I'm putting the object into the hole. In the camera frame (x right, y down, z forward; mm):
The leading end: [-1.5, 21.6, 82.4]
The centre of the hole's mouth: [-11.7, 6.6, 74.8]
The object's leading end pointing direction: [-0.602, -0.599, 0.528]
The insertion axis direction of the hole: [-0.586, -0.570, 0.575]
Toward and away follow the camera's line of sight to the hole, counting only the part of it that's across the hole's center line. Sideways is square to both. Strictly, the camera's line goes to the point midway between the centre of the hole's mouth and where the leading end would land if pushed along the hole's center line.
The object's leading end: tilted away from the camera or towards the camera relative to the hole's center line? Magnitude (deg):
3° towards
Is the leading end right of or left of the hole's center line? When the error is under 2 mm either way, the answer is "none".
none
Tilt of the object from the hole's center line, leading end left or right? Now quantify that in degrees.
0°
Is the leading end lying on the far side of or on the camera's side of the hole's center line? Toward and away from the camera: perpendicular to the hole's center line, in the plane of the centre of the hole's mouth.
Far side
